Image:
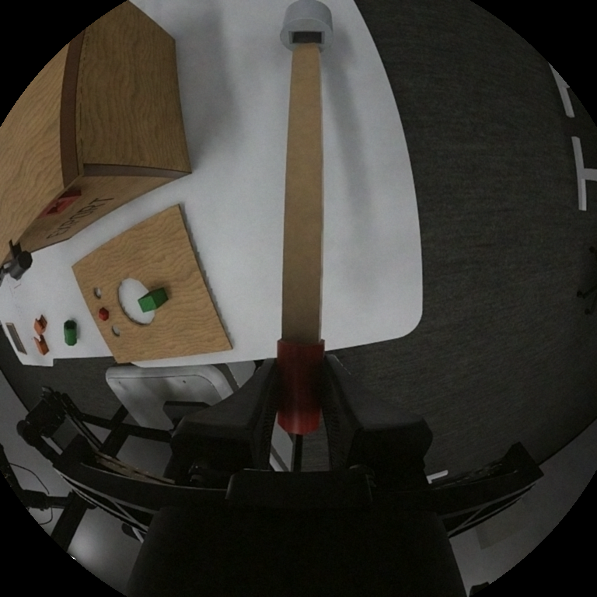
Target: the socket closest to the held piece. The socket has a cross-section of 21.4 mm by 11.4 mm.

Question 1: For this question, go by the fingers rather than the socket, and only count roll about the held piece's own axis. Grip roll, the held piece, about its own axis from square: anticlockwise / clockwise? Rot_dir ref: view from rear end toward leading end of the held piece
anticlockwise
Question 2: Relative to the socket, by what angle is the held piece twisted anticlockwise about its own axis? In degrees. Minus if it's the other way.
11
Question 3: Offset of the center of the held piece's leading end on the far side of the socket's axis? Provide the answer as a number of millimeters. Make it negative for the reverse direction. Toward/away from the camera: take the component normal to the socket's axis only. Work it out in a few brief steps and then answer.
Leading end at (306, 44), socket at (306, 37)
Gap along the axis ≈ 5.6 mm
Pushed straight in, it lands at (306, 41)
Its miss has a component of 3.8 px further from the camera
Scale that way ≈ 0.96 px/mm
Offset = 3.8 / 0.96 = 4.0 mm
Answer: 4.0
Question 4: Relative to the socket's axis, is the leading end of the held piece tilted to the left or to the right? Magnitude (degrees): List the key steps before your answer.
Leading end at (306, 44)
50 mm back along its center line: (306, 83)
If it were straight, that would be at (304, 82)
The difference has a component of 2.1 px to the right
At about 1.63 px/mm, that's 2.1 / 1.63 = 1.3 mm
Its rear end leans asin(1.3 / 50) = 1° that way, so its leading end points to the left
Answer: 1 deg left
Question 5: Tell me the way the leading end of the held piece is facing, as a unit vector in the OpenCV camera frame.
[0.02, -1.00, -0.07]
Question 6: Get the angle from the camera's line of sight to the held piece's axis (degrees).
33
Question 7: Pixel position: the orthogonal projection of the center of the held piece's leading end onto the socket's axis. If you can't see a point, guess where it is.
(306, 40)
